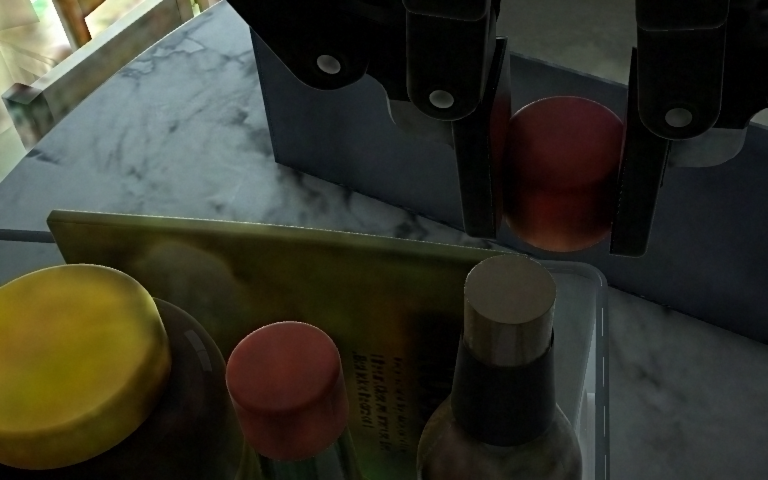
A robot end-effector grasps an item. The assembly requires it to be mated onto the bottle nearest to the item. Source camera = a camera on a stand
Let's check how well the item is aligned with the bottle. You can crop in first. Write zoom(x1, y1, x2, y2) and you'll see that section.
zoom(390, 70, 730, 410)
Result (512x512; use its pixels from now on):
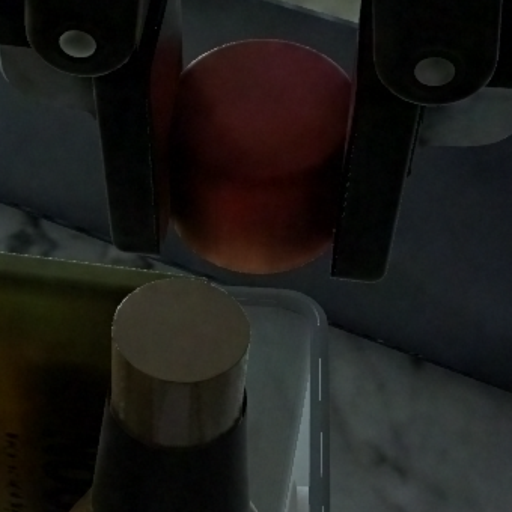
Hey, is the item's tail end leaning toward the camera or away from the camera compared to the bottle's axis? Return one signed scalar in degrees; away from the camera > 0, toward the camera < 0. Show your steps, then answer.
If it were straight, the item would be seen about 46° from end-on
It's seen about 37° from end-on
Its tail end leans 46 - 37 = 9° toward the camera, so its lower end points away from the camera
Answer: -9
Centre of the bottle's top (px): (181, 327)
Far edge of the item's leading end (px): (262, 129)
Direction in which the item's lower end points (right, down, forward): [0.11, 0.57, 0.82]
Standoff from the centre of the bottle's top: 28.2 mm
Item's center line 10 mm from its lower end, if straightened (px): (263, 146)
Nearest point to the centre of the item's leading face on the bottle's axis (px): (188, 197)
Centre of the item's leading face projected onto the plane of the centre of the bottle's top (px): (244, 330)
